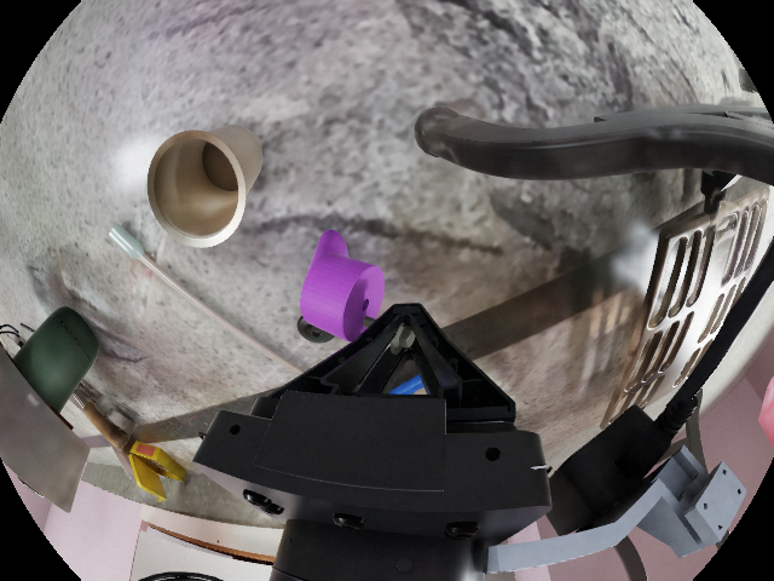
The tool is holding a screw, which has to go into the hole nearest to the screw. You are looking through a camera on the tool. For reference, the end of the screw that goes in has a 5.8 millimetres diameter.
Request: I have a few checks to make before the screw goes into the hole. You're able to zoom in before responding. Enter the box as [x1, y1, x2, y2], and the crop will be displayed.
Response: [300, 230, 430, 360]
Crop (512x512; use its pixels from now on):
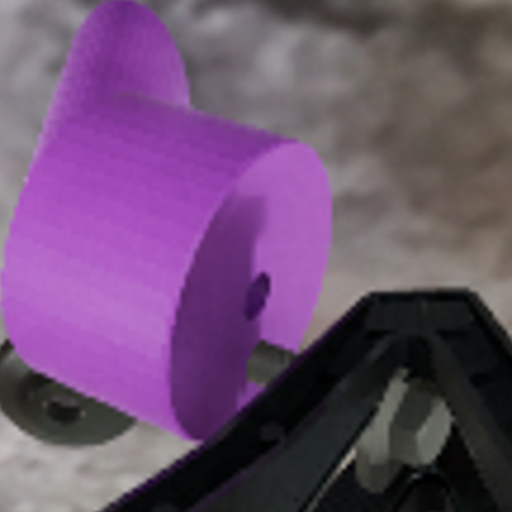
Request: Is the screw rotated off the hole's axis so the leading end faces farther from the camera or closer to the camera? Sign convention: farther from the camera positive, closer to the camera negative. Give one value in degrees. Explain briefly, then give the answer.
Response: If it were straight, the screw would be seen about 66° from end-on
It's seen about 61° from end-on
Its back end leans 66 - 61 = 5° closer to the camera, so its leading end points farther from the camera
So: 5
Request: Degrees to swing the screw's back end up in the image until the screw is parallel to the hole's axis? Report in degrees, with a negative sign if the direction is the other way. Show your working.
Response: Leading end at (253, 359)
20 mm back along its center line: (388, 411)
If it were straight, that would be at (392, 413)
The difference has a component of 0.8 px up in the image
At about 8.19 px/mm, that's 0.8 / 8.19 = 0.1 mm
Its back end leans asin(0.1 / 20) = 0° that way
So: 0
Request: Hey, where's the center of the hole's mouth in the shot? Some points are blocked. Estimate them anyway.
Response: (257, 296)
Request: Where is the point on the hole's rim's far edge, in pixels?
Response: (267, 300)
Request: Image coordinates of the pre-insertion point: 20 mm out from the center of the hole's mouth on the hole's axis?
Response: (394, 346)
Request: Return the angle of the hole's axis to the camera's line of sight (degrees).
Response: 65 degrees
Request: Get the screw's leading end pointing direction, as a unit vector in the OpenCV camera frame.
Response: [-0.85, -0.27, 0.45]
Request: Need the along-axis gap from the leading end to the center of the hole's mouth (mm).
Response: 2.8 mm
